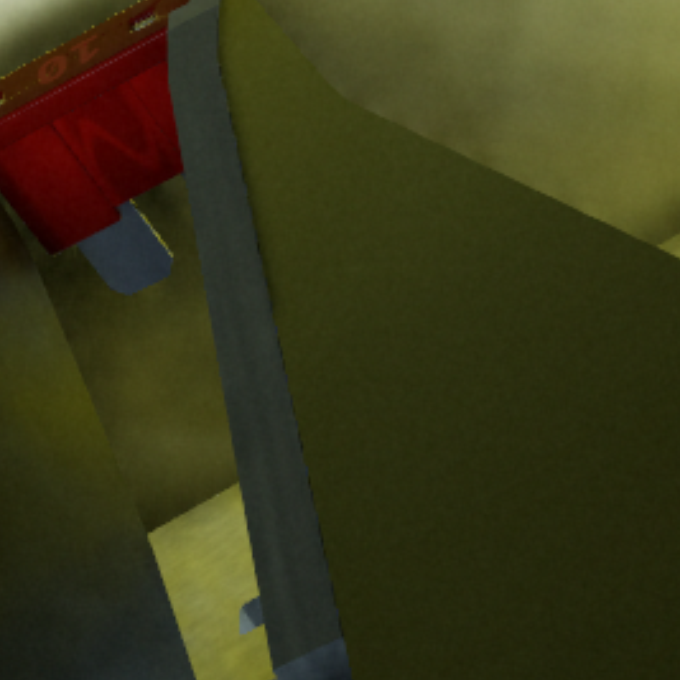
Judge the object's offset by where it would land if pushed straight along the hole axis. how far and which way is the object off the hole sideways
4.1 mm right
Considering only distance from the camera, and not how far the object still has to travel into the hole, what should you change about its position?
Move it closer to the camera
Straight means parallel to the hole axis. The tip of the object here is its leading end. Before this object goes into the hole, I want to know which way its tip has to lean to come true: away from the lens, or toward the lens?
Toward the lens
